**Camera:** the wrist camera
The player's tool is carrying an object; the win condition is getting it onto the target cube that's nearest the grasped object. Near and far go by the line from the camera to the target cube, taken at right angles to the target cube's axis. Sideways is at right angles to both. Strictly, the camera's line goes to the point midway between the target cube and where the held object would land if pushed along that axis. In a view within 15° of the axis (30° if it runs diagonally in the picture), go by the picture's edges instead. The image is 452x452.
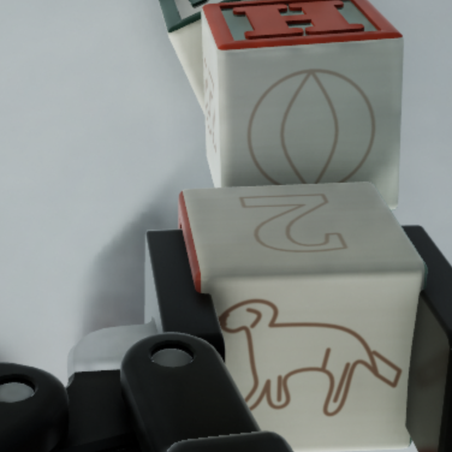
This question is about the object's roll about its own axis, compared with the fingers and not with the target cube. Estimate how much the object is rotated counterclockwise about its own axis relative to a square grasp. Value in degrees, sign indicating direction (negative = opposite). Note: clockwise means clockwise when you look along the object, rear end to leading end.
+1
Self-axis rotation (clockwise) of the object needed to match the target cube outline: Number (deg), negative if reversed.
-2
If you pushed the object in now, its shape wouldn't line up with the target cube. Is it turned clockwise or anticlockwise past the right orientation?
It's turned clockwise past it.
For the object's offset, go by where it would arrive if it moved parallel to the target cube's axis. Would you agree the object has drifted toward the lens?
No
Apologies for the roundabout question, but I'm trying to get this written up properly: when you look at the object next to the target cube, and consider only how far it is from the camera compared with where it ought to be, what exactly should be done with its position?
Move it closer to the camera
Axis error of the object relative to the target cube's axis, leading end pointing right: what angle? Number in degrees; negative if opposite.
-1
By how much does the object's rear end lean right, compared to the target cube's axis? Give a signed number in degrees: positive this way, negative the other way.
+1
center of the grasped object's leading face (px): [273, 267]
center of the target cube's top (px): [311, 132]
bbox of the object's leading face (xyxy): [177, 178, 374, 351]
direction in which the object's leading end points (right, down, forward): [-0.02, -0.38, 0.92]
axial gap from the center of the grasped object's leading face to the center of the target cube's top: 9.2 mm
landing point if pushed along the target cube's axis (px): [265, 243]
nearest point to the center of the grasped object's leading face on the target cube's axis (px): [322, 152]
